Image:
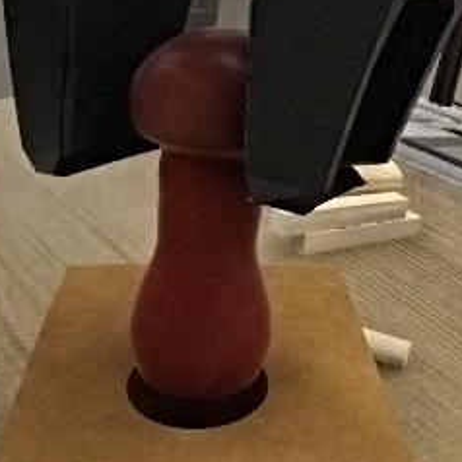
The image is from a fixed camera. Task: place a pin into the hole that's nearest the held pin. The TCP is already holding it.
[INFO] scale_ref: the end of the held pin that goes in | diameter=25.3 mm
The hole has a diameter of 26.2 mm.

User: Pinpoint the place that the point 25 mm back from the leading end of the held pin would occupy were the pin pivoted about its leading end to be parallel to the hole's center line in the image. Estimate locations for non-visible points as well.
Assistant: (204, 233)
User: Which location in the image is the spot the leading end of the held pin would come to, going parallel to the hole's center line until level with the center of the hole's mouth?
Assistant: (199, 376)
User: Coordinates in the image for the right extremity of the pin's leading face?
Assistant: (262, 363)
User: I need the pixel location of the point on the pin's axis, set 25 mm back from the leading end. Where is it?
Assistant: (207, 233)
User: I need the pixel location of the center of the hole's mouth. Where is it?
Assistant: (197, 382)
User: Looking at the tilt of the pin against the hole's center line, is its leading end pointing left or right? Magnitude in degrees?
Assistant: 1 degree left
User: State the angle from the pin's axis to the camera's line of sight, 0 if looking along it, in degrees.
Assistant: 56
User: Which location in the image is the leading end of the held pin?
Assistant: (199, 362)
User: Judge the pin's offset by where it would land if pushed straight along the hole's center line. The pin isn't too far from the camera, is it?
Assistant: Yes, it is.
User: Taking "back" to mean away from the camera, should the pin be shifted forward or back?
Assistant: forward
